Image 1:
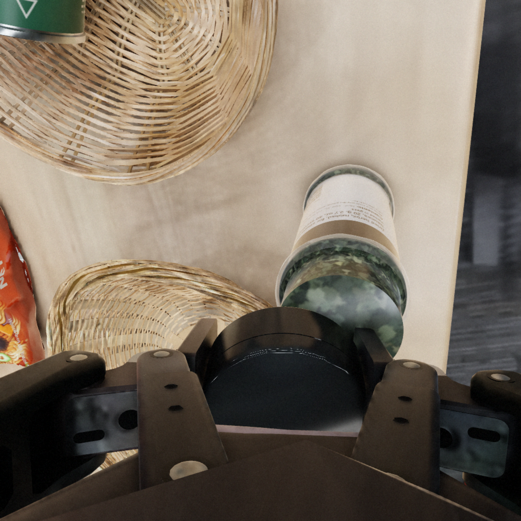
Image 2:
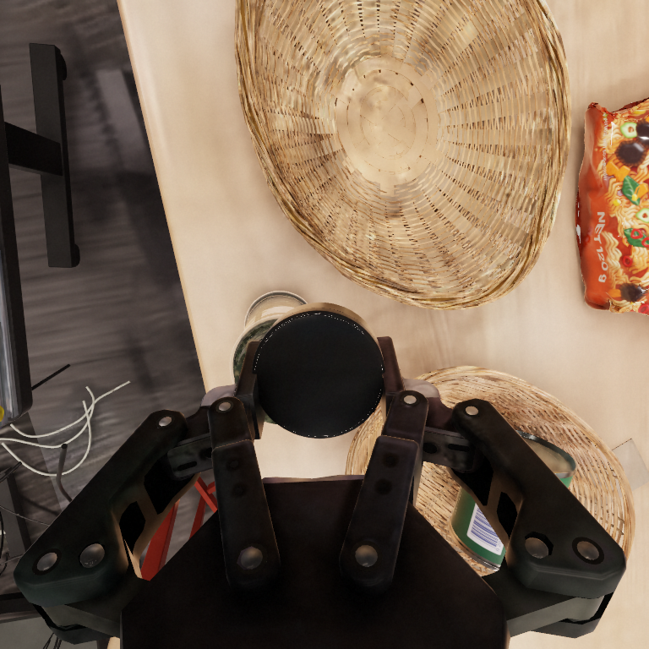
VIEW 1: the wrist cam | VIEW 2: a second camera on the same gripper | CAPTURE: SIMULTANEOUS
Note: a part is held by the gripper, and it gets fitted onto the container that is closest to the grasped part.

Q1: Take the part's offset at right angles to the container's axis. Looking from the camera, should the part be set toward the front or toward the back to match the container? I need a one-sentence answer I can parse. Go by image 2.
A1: It should be set toward the back.

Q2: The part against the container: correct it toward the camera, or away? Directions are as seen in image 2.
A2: away

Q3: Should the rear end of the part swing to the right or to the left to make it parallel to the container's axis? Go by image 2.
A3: right

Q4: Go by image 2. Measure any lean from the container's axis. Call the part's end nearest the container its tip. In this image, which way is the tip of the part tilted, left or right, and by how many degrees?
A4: Right, 9 degrees
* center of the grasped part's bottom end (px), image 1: (283, 370)
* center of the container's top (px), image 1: (338, 330)
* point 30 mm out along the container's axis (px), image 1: (333, 393)
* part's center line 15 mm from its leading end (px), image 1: (283, 404)
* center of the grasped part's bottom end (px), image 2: (320, 362)
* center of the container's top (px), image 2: (282, 380)
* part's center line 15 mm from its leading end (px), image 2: (318, 373)
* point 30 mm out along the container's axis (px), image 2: (283, 406)
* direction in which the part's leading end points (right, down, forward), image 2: [0.05, -0.20, 0.98]
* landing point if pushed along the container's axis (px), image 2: (318, 354)
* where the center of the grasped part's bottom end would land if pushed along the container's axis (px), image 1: (288, 348)

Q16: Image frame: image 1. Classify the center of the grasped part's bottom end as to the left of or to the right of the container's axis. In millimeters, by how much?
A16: left, 15.6 mm

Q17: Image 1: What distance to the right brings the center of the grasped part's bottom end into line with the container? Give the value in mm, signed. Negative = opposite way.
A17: 15.6

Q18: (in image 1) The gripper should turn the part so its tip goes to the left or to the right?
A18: So the tip goes to the right.

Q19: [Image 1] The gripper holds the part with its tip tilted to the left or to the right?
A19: The tip is tilted to the left.
